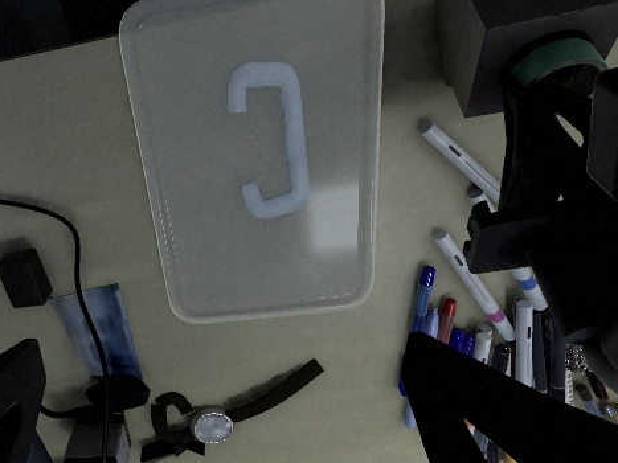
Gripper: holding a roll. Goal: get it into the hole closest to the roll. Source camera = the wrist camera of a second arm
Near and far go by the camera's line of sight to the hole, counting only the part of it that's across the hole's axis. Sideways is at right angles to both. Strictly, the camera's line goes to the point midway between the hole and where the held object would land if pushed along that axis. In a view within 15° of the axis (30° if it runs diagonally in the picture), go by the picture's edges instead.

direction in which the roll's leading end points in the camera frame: [0.02, -0.83, 0.55]
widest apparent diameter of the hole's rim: 103 px
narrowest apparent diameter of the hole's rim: 52 px
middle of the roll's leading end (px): (548, 70)
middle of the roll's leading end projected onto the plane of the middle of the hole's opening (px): (546, 66)
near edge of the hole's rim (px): (530, 41)
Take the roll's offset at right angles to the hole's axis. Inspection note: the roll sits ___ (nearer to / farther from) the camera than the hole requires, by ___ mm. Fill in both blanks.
Farther from, 2.5 mm
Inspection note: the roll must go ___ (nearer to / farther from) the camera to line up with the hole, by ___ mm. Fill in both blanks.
Nearer to, 2.5 mm
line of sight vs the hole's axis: 49.2 degrees
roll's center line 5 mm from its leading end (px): (552, 76)
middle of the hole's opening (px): (544, 64)
